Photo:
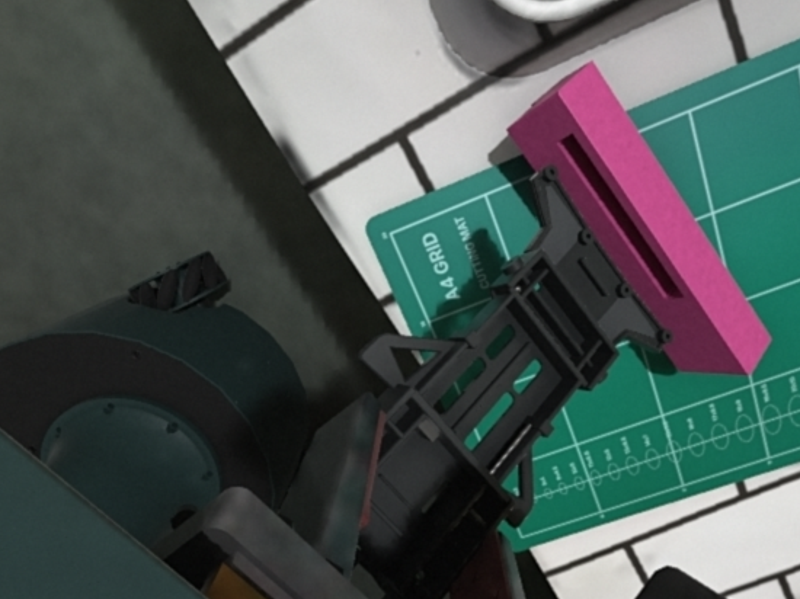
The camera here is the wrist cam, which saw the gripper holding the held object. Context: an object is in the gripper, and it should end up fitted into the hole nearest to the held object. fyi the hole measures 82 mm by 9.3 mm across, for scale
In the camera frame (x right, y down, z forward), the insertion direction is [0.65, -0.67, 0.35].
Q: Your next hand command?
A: Move the object 5 mm left and 14 mm away from the camera. Then guide it straight in.
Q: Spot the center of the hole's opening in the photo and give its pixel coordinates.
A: (622, 222)
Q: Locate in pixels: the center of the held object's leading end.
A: (610, 254)
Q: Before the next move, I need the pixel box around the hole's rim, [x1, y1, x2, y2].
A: [556, 132, 684, 299]
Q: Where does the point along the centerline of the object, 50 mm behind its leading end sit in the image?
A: (525, 352)
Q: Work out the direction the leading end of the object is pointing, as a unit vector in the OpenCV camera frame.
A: [0.67, -0.66, 0.35]
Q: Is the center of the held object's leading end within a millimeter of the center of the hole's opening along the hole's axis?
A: No
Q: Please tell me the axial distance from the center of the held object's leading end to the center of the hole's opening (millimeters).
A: 27 mm
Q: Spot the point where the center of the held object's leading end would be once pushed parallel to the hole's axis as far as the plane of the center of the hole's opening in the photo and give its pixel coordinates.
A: (649, 208)
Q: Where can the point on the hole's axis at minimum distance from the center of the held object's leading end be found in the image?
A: (584, 265)
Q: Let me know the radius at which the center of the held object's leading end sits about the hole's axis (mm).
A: 15 mm
